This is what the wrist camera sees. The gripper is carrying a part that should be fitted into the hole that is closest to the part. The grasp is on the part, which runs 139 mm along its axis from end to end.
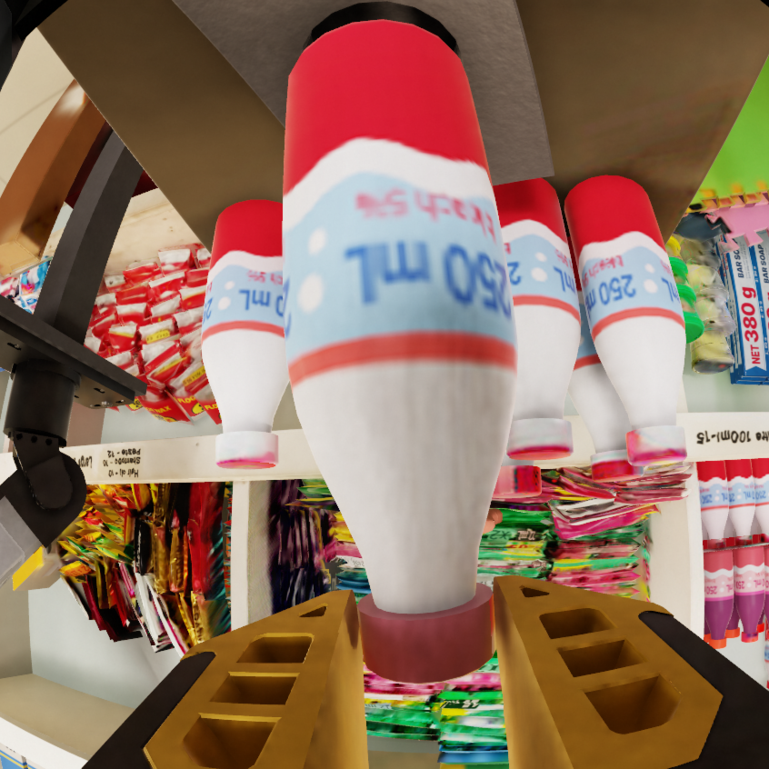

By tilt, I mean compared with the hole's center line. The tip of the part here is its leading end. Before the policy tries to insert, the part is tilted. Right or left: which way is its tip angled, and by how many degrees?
Left, 5.8 degrees
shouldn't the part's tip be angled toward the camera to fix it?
no
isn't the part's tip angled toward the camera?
yes
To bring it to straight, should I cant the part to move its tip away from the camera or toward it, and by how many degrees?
Tip away from the camera, 10.5°
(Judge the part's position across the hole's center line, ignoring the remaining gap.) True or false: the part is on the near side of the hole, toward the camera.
True
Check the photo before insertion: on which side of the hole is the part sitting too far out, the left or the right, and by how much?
The left, 0.9 mm
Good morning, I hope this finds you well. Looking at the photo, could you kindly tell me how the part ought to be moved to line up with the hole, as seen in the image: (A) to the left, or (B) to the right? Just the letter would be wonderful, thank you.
B
